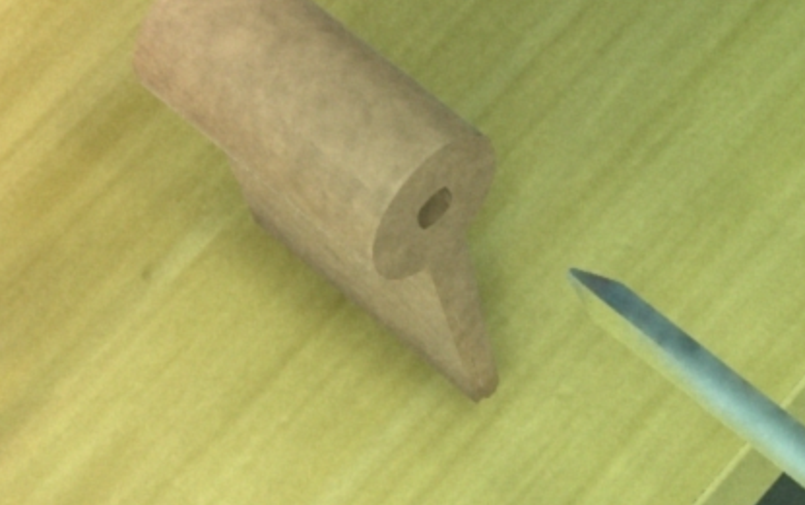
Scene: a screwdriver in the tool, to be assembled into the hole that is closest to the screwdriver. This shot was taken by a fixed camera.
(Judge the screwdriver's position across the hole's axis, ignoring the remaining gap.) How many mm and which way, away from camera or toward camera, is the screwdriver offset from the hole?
1.2 mm away from the camera.
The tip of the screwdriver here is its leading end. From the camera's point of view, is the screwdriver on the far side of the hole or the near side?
The far side
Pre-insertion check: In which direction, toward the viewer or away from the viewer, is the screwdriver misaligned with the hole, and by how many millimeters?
Away from the viewer, 1.2 mm
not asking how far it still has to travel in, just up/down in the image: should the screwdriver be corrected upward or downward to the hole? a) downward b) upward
a
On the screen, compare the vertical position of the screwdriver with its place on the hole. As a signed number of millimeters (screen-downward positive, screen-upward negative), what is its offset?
-4.1 mm
